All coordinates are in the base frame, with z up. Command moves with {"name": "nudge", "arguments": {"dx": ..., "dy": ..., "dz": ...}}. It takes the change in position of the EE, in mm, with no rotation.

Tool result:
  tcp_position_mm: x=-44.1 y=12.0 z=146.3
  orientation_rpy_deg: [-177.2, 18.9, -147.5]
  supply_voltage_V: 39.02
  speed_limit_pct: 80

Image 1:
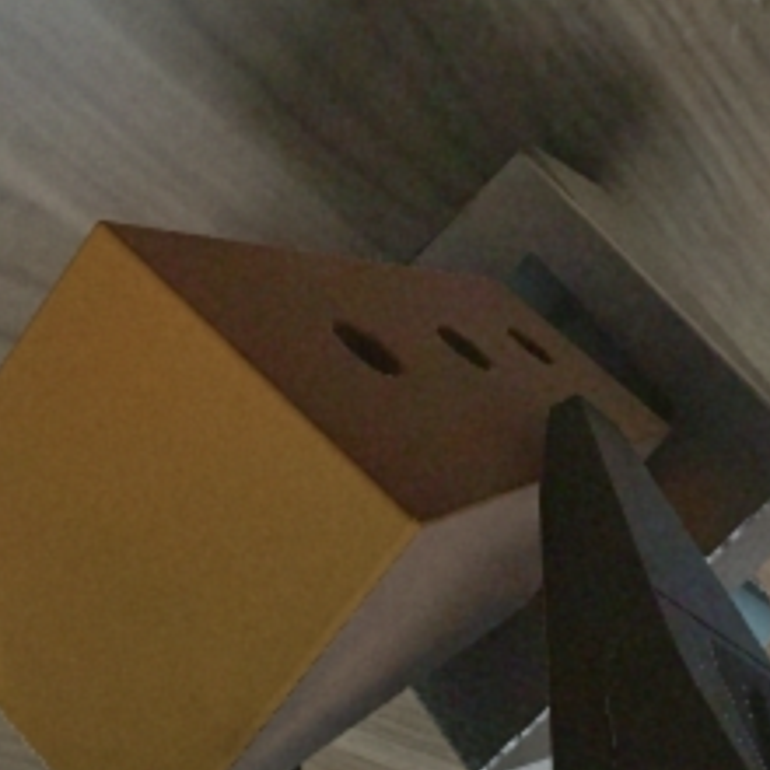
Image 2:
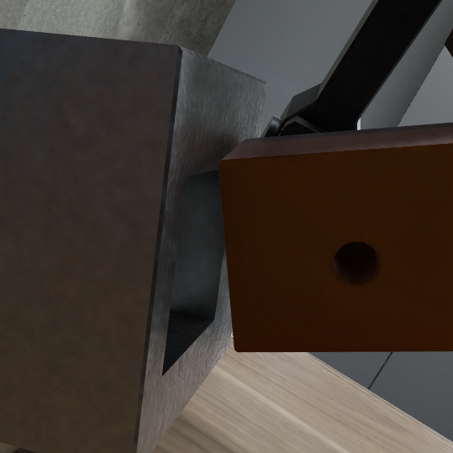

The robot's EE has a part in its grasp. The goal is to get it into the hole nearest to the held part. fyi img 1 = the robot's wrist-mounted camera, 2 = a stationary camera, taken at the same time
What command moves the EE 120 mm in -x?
{"name": "nudge", "arguments": {"dx": -120.0, "dy": 0.0, "dz": 0.0}}
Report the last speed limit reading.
80%
